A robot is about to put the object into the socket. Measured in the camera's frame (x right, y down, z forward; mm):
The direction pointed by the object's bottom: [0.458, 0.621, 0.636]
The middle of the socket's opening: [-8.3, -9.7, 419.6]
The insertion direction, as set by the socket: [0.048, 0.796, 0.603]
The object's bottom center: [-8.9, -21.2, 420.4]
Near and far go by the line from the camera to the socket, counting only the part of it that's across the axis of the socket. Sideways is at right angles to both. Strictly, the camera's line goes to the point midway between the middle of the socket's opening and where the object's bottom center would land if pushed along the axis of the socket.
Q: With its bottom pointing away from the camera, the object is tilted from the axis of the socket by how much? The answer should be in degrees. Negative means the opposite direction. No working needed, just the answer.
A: 6.9

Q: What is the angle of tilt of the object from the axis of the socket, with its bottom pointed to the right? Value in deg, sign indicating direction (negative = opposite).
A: 25.0

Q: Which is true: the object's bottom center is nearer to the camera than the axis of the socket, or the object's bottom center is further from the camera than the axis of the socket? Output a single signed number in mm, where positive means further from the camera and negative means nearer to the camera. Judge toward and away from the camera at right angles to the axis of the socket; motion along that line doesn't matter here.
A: 7.5
